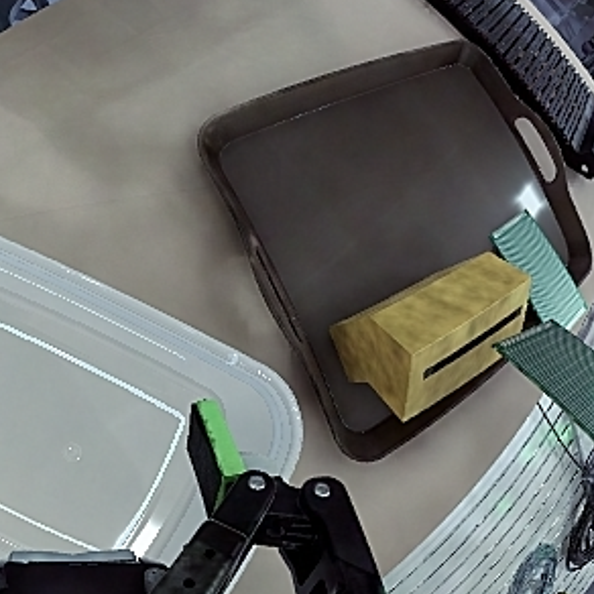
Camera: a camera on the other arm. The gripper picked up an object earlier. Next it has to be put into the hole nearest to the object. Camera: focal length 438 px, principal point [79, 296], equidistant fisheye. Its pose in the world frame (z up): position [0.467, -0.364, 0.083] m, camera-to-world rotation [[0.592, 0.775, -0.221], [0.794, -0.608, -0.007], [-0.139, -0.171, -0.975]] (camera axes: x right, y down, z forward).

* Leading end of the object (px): [525, 331]
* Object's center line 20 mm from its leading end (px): [547, 349]
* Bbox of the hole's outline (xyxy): [431, 309, 516, 374]
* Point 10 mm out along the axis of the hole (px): [488, 349]
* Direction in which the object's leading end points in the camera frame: [-0.08, -0.45, 0.89]
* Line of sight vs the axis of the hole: 63.0 deg
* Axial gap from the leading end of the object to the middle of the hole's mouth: 22.8 mm
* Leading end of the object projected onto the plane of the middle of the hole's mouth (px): [500, 313]
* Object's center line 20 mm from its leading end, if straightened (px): [547, 349]
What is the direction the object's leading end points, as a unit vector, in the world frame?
[-0.59, 0.21, -0.78]
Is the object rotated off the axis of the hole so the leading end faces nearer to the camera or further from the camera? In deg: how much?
0.8 deg nearer
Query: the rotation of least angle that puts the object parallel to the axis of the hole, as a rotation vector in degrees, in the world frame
[0, -1, 0]
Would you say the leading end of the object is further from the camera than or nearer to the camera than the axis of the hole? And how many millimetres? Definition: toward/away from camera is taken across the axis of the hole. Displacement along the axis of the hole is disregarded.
Hard to tell from this view: somewhere between 1.0 mm nearer and 12.0 mm further. I'd look again from closer, or from another side.
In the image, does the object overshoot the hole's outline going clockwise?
Yes.
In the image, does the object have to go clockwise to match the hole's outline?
No.
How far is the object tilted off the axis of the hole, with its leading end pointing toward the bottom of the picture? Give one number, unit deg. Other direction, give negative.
-0.1
